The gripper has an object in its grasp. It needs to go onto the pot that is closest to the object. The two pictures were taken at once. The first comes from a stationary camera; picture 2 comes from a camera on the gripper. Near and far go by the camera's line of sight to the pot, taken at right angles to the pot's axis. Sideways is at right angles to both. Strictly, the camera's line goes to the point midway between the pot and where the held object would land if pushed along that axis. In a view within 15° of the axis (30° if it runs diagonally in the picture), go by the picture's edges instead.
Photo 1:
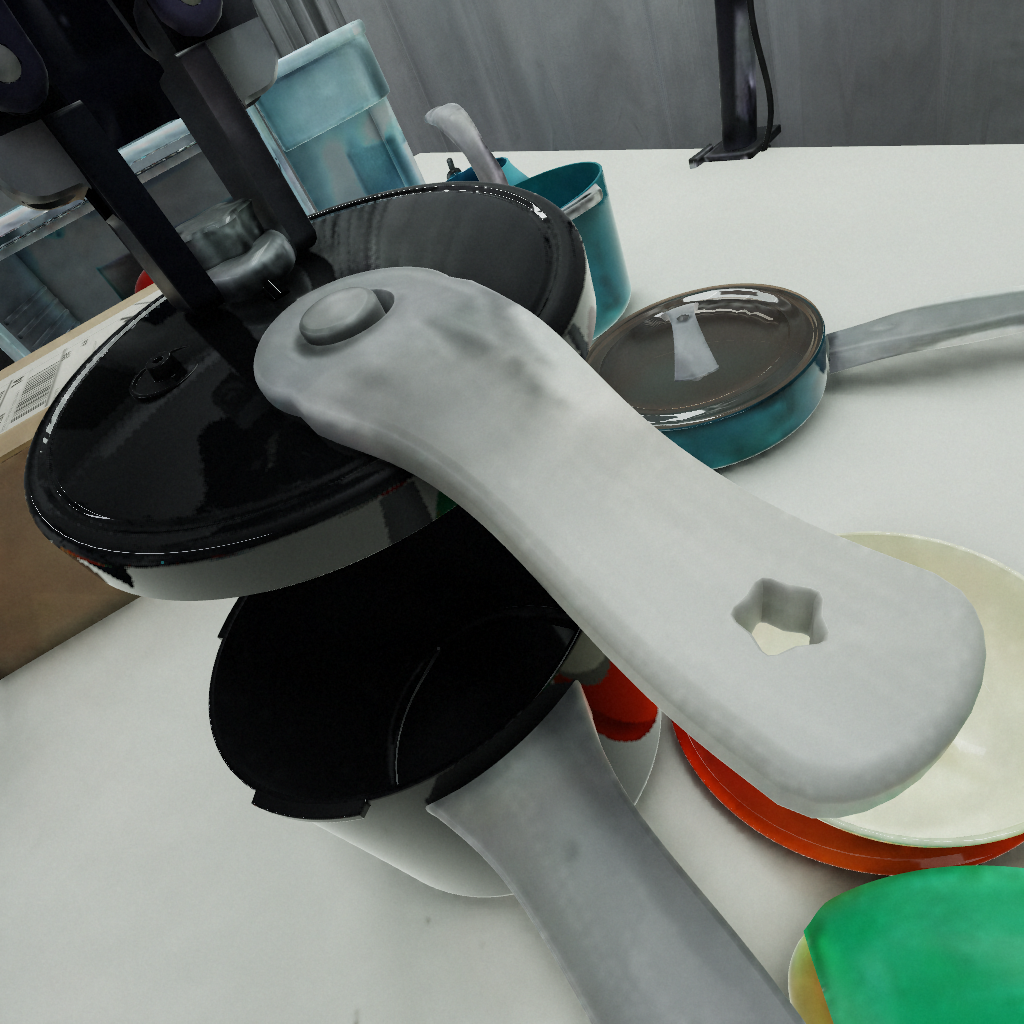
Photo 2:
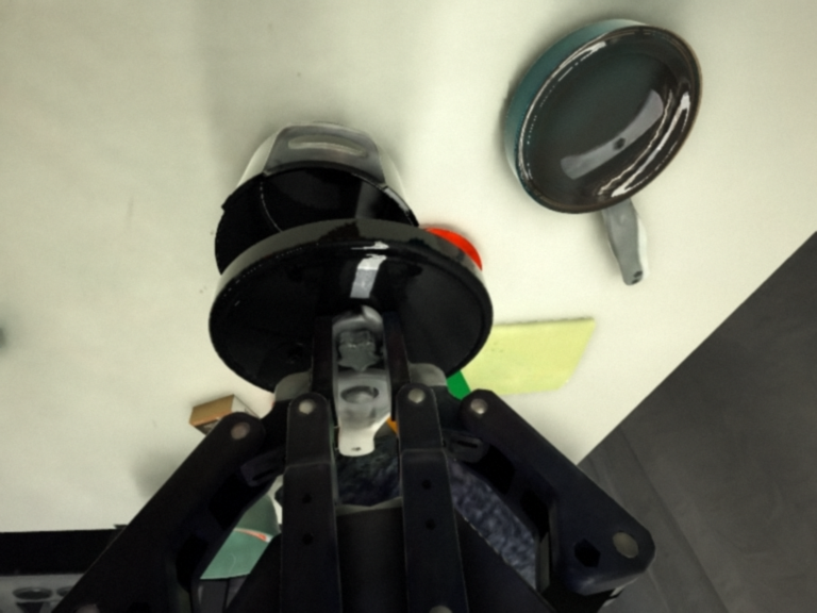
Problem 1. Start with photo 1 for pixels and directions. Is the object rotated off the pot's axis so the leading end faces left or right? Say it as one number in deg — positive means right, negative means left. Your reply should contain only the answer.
-1
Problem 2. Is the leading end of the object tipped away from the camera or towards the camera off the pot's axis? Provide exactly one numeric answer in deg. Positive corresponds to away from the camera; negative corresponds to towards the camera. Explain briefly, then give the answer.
If it were straight, the object would be seen about 72° from end-on
It's seen about 63° from end-on
Its tail end leans 72 - 63 = 9° towards the camera, so its leading end points away from the camera
Answer: 9
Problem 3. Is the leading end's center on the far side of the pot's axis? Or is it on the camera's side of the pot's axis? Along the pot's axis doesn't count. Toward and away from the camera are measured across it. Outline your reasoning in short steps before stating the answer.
Photo 1: leading end at [325, 366], pot at [396, 583]
Photo 2: leading end at [357, 322], pot at [322, 264]
Let g be the gap along the axis, d the offset away from photo 1's camera, and s the offset to the right in photo 1
s ≈ 16.8 mm
In photo 1 it looks 48.3 mm out along the axis: 0.79 g + 0.61 d - 0.04 s = 48.3
In photo 2 it looks 25.6 mm out along the axis: 0.6 g - 0.8 d + 0.02 s = 25.6
Solving: g = 54.7 mm, d = 9.4 mm
Answer: Far side
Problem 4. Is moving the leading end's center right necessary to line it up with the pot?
No
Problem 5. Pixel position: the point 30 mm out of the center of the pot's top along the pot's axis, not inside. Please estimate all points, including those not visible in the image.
[333, 504]
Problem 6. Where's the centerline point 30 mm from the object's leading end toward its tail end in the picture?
[245, 239]
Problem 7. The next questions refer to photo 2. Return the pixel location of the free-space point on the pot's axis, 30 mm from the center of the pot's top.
[320, 299]
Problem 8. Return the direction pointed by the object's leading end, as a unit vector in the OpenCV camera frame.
[-0.11, -0.78, 0.62]
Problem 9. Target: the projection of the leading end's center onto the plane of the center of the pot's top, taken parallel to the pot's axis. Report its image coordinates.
[353, 253]
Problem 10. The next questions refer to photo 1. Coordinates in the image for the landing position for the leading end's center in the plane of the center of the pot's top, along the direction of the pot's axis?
[434, 530]
